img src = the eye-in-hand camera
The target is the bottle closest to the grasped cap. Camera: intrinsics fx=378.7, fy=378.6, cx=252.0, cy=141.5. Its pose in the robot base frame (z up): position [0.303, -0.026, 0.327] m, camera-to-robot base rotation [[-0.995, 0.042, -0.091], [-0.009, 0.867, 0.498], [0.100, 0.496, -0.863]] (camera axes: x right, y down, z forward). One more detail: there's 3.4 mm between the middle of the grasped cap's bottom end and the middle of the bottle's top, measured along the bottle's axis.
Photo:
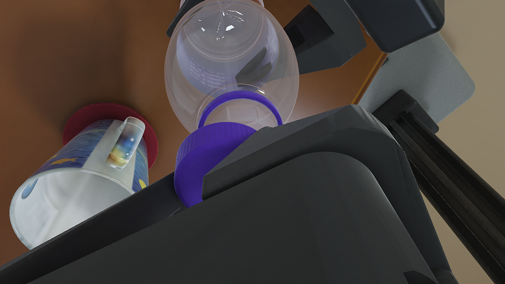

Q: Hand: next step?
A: Tilt the grasped cap's tail end 7 deg towards the camera, pivoting on its leading end. Shift the grasped cap 6 mm right and 1 mm towards the camera. Then guide it straight on.
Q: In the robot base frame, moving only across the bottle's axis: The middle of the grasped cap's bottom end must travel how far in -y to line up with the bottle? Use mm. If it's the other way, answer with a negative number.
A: 2
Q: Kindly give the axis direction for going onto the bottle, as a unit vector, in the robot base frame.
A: [0.00, 0.00, -1.00]
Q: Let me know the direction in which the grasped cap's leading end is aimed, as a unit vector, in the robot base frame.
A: [0.02, -0.11, -0.99]
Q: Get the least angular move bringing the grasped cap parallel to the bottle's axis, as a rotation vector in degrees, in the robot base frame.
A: [7, 1, 0]
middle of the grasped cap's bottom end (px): (224, 161)
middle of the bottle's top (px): (243, 149)
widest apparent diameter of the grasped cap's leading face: 96 px
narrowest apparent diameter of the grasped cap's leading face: 74 px
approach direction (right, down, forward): [-0.10, -0.50, 0.86]
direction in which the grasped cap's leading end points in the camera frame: [-0.12, -0.59, 0.80]
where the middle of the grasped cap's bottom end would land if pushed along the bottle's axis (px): (224, 155)
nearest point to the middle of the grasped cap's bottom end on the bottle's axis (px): (243, 155)
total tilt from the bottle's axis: 7 deg
